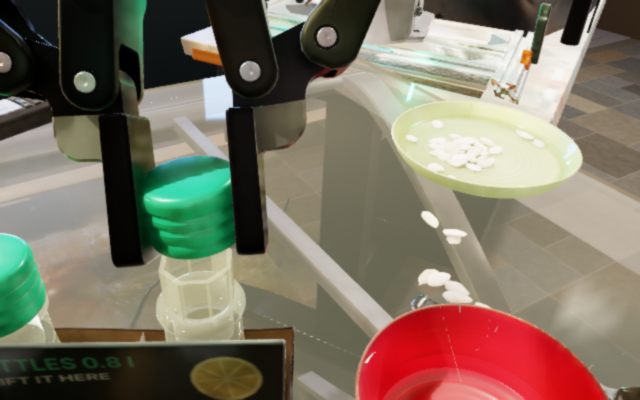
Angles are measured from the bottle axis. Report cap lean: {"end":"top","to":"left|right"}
{"end":"top","to":"left"}
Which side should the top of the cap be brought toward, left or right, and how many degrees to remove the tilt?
Right, 5°
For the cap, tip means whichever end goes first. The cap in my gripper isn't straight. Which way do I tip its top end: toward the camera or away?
Toward the camera.
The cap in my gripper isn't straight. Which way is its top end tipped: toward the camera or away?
Away from the camera.
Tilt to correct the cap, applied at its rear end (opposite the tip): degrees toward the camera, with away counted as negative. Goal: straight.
4°
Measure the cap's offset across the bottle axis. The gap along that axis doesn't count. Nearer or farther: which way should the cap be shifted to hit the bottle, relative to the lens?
Nearer
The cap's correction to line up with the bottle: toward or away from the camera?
Toward
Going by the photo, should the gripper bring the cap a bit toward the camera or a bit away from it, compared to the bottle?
A bit toward the camera, 3 mm.
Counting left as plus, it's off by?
-2 mm
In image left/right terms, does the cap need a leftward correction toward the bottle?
Yes
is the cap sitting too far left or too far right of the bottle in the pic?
too far right
